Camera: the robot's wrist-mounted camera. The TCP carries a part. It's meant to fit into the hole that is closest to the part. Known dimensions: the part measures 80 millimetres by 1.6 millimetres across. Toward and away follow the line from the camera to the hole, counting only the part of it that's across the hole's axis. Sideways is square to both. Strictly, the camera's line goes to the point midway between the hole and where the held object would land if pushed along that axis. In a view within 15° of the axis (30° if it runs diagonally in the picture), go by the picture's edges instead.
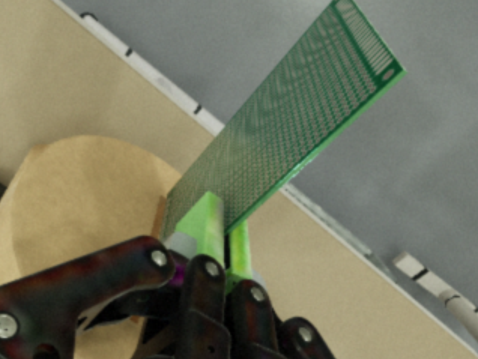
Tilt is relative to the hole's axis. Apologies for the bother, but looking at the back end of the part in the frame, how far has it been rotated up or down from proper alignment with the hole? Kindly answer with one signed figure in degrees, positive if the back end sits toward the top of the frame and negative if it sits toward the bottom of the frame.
+7.5°

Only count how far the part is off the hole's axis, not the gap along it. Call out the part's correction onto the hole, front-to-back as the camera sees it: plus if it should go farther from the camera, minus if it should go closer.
-2.7 mm
